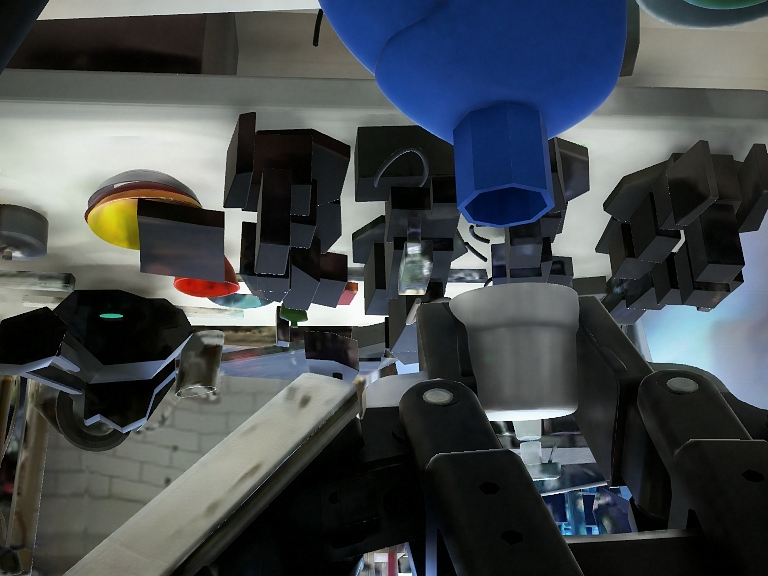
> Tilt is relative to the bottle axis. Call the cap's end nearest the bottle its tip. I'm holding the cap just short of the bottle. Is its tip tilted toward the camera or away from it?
Toward the camera.
